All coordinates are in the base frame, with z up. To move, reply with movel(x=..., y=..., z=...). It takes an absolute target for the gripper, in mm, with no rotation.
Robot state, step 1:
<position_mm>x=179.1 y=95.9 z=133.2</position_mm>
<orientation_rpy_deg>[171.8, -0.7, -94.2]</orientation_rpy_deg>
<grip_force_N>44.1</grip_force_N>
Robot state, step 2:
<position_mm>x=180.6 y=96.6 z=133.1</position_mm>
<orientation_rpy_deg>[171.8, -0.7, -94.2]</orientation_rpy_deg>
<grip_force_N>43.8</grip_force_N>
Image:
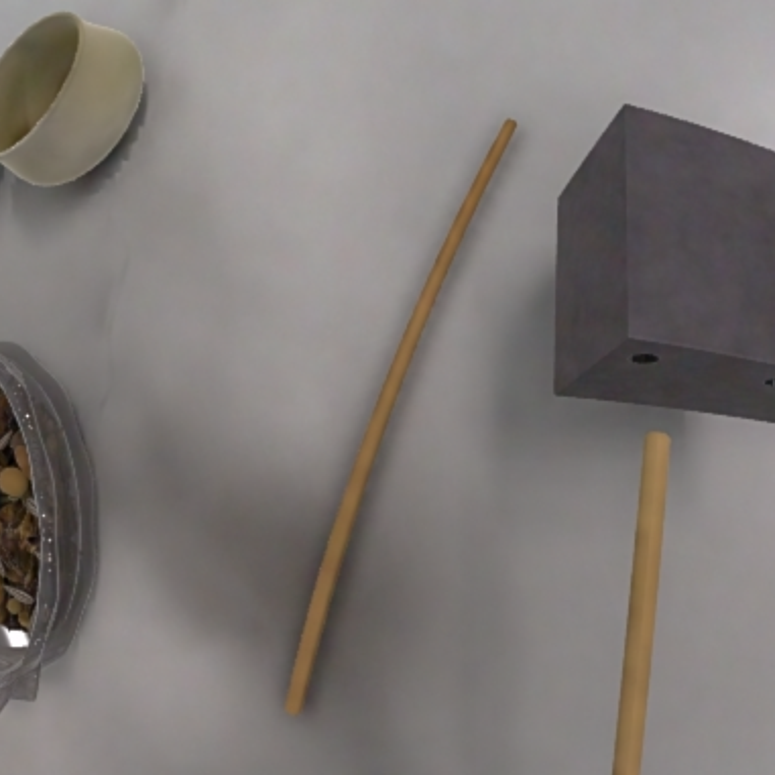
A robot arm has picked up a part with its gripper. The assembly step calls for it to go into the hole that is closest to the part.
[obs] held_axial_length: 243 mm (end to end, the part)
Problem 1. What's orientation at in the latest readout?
[171.8, -0.7, -94.2]
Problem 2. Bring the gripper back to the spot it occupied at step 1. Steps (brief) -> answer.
Now at x=180.6 y=96.6 z=133.1
Move by x=-1.5 y=-0.7 z=0.1
x: 180.6 - 1.5 = 179.1
y: 96.6 - 0.7 = 95.9
z: 133.1 + 0.1 = 133.2
Answer: movel(x=179.1, y=95.9, z=133.2)
